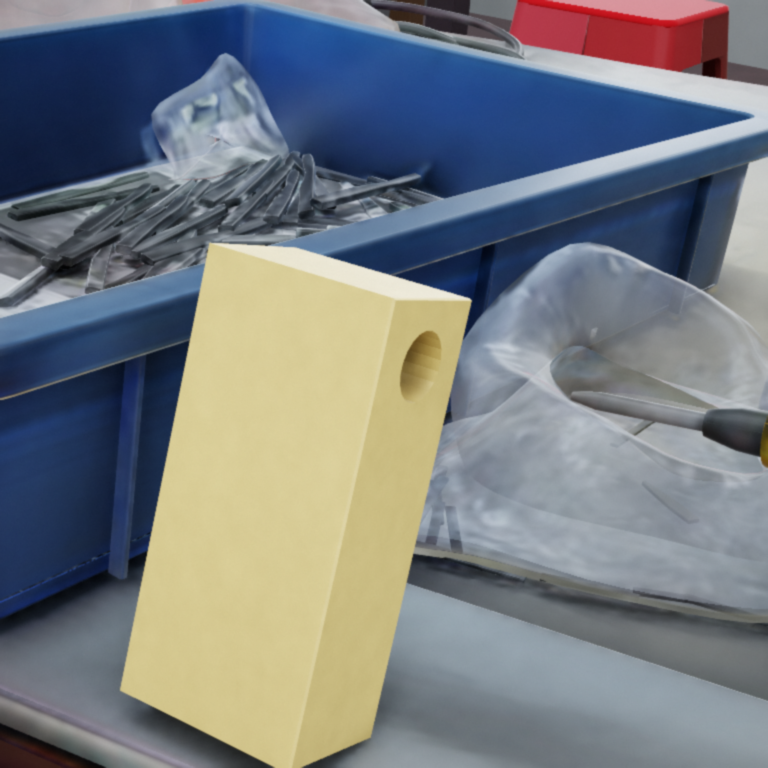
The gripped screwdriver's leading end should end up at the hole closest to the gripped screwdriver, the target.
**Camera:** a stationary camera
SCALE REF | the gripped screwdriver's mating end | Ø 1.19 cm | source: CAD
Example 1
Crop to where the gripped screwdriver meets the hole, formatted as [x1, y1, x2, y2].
[308, 130, 768, 590]
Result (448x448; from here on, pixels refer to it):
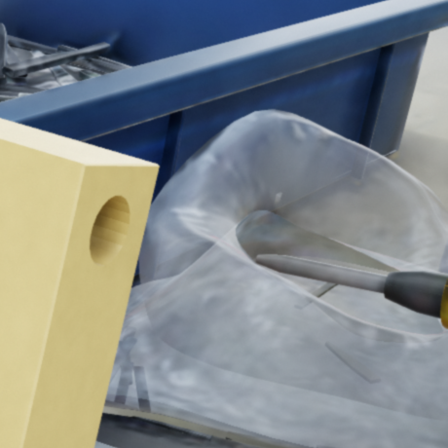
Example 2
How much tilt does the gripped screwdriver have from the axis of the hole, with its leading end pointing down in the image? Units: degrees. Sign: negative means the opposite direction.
6
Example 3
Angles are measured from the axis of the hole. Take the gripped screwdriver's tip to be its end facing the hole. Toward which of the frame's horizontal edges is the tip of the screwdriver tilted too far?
Toward the bottom edge
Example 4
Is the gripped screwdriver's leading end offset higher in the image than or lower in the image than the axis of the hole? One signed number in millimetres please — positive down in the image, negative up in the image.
-4
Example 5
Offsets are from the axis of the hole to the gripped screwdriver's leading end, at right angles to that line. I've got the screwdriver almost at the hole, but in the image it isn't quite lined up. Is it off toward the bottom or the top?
top
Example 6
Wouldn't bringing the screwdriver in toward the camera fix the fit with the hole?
Yes
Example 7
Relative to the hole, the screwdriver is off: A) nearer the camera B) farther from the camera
B
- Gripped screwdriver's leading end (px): [257, 259]
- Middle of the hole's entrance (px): [110, 230]
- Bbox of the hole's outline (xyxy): [89, 195, 129, 266]
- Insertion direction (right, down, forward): [-0.83, -0.28, 0.49]
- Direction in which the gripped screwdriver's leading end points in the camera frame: [-0.85, -0.18, 0.50]
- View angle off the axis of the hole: 62°
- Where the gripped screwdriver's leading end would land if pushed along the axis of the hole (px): [119, 215]
